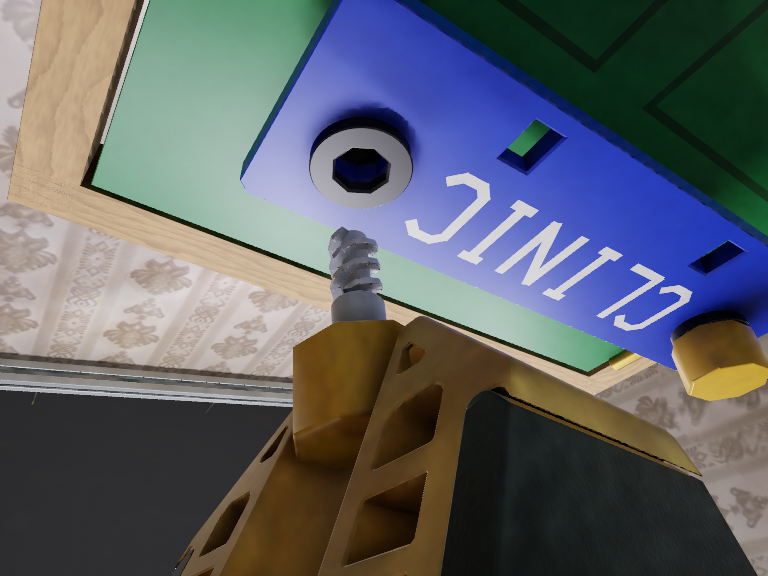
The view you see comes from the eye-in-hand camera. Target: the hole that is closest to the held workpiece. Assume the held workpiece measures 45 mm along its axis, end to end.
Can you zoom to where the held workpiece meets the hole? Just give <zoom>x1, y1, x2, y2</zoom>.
<zoom>50, 50, 430, 430</zoom>
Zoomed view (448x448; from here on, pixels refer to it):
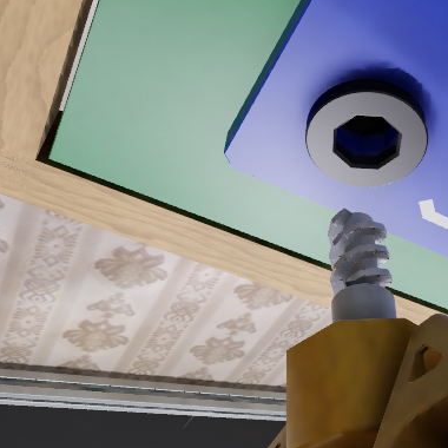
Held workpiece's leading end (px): [356, 222]
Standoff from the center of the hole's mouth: 19.6 mm
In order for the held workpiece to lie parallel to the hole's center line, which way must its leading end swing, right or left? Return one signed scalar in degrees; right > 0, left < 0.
+3.4
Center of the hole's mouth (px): [367, 143]
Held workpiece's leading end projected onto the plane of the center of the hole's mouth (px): [356, 150]
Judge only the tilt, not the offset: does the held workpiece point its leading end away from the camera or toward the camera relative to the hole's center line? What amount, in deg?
Toward, 2.0 degrees
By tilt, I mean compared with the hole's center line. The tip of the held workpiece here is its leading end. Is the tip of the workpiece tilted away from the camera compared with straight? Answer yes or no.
no
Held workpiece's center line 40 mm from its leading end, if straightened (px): [356, 429]
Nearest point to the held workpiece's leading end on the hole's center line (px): [368, 215]
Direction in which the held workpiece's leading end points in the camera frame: [-0.09, -0.80, 0.59]
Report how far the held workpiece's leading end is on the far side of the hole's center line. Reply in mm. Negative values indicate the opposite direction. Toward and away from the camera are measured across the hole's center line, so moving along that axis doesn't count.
+1.9
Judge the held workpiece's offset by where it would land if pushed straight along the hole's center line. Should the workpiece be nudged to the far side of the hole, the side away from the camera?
No
